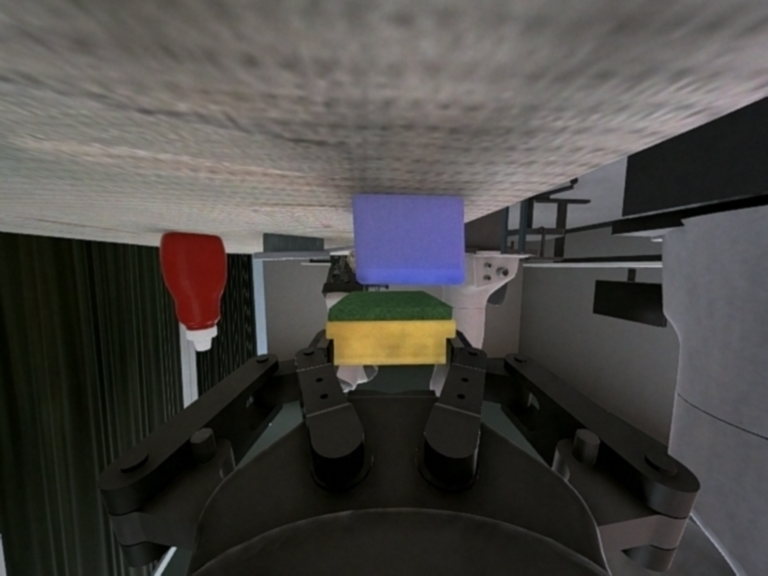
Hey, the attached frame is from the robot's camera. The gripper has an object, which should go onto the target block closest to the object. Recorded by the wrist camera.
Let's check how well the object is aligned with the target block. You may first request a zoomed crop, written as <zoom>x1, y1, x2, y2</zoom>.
<zoom>250, 150, 530, 430</zoom>
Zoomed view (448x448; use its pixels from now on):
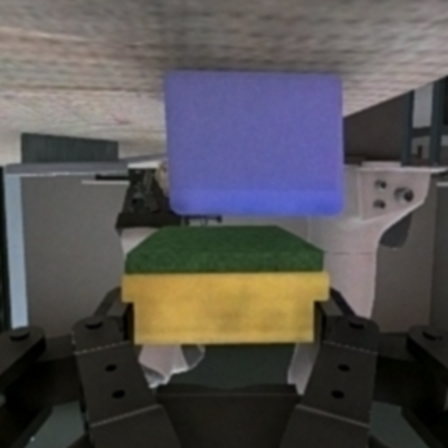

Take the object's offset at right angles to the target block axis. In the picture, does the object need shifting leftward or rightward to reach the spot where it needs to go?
It needs shifting rightward.

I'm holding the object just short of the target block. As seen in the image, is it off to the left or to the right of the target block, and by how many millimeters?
To the left, 12.9 mm

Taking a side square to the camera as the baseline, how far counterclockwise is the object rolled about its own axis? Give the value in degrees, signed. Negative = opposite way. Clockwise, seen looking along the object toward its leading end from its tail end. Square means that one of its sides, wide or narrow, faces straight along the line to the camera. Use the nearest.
-1

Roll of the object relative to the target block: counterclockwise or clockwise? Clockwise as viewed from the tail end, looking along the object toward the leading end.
counterclockwise

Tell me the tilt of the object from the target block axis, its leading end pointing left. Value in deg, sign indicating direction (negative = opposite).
1

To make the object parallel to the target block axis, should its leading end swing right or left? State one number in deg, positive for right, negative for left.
1
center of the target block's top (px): (249,211)
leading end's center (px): (221,235)
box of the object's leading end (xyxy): [122, 224, 327, 253]
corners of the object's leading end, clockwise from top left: (122,253), (161,226), (277,224), (327,251)
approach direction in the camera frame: [0.01, -1.00, -0.09]
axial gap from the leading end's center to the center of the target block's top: 10.3 mm
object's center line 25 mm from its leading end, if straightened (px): (220,289)
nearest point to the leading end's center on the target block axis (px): (249,232)
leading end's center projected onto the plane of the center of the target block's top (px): (221,212)
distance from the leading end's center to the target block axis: 17.2 mm
